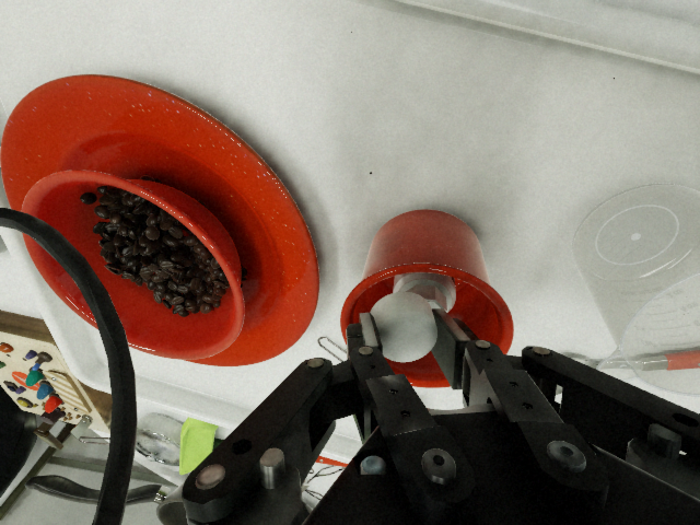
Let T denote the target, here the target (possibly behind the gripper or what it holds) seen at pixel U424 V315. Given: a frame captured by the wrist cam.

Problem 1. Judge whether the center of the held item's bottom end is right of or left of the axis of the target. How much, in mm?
left, 12.2 mm
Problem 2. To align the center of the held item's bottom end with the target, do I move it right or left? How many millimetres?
right, 12.2 mm
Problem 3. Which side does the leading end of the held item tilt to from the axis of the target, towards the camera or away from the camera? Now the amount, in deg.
away, 6 degrees
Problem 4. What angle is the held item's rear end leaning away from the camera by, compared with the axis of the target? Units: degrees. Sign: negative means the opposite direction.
-6
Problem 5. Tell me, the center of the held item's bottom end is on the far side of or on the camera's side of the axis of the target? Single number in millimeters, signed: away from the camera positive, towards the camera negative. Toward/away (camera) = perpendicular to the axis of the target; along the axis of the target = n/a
-14.9
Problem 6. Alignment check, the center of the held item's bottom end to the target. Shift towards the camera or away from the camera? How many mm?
away, 14.9 mm
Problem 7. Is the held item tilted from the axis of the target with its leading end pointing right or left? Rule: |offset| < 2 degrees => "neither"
left
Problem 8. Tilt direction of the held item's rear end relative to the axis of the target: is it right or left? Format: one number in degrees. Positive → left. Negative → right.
-15
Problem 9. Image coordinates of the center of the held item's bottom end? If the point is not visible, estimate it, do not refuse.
x=400, y=318
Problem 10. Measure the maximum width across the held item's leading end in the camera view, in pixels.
65 px
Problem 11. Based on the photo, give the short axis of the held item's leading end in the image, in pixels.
51 px
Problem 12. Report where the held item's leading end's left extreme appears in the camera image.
x=368, y=321
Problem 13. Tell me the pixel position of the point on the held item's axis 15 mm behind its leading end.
x=406, y=339
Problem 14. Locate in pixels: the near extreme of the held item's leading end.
x=400, y=291
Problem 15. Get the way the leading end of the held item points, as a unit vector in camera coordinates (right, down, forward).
[-0.06, -0.46, 0.88]
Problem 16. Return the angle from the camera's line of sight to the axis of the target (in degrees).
43 degrees
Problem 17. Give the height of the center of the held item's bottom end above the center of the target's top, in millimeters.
19.8 mm
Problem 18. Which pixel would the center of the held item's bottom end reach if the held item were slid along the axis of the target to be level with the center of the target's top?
x=402, y=293
